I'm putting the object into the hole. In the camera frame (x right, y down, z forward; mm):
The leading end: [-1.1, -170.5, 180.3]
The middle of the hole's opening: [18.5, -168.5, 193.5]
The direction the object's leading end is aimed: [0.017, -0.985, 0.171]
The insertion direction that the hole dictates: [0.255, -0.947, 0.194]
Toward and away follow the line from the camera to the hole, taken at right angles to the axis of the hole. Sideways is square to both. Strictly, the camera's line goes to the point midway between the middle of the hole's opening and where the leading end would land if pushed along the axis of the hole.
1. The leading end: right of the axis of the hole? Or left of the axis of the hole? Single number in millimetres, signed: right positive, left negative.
-22
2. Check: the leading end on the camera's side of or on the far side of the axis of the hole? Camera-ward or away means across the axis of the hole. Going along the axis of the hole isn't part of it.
camera's side
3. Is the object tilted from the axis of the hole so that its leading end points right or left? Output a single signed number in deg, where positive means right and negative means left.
-13.7
